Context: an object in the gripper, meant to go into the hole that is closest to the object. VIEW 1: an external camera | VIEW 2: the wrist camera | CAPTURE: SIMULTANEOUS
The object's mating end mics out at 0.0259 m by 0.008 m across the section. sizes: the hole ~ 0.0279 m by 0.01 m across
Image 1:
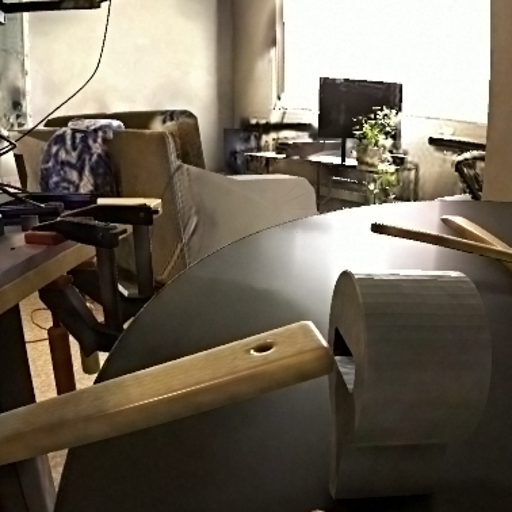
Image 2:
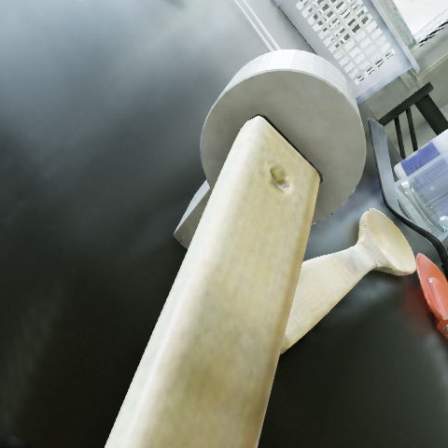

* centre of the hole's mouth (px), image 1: (343, 357)
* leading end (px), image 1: (324, 343)
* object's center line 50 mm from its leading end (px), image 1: (148, 399)
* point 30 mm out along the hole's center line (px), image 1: (231, 358)
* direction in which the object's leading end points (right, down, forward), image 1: [0.95, -0.30, -0.03]
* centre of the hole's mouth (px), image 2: (280, 156)
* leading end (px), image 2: (283, 149)
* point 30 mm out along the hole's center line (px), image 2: (272, 201)
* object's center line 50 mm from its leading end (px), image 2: (233, 288)
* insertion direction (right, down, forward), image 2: [0.13, -0.52, 0.84]
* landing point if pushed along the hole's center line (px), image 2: (284, 143)
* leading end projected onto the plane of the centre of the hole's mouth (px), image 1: (342, 343)
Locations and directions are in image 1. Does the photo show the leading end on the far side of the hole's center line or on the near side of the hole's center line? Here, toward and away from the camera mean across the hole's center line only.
far side
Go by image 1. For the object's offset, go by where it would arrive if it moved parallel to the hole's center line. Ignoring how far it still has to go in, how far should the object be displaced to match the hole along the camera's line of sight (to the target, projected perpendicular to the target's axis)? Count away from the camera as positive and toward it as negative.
-1 mm
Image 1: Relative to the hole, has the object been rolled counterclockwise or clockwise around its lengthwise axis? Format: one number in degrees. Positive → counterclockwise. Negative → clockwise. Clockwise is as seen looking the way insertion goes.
0
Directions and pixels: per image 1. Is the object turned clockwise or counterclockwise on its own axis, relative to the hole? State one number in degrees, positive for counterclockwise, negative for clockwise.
0
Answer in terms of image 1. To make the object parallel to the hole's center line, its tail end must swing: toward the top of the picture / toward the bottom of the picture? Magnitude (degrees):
up, 17°
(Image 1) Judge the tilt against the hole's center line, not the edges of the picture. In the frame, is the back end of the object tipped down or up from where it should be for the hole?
down
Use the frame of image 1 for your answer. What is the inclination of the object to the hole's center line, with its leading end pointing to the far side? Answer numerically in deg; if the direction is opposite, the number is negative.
-1
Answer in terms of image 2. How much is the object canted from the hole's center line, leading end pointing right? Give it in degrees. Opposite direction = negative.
5
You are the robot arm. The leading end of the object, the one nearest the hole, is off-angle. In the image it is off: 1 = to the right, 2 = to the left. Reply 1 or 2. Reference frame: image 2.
1
